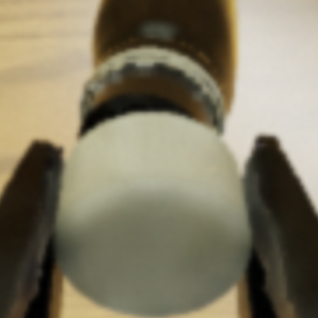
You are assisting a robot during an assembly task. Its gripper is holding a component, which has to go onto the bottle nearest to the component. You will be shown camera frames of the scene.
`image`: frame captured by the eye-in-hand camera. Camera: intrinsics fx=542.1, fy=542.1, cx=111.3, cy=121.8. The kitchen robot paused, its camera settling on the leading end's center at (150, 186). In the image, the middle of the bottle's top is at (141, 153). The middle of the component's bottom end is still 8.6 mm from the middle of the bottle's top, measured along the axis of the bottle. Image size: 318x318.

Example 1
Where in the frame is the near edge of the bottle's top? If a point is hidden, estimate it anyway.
(154, 96)
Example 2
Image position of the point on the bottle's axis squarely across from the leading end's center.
(133, 183)
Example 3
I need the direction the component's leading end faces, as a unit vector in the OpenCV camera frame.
[0.05, -0.54, 0.84]
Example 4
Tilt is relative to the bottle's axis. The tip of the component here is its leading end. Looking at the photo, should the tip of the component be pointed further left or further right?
It should be pointed further right.
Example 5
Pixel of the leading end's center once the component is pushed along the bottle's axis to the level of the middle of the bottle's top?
(157, 157)
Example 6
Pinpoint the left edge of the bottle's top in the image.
(76, 137)
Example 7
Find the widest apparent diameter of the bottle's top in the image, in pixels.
135 px
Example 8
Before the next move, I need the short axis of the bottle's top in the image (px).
109 px
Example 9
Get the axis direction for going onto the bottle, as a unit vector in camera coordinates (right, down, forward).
[0.20, -0.52, 0.83]
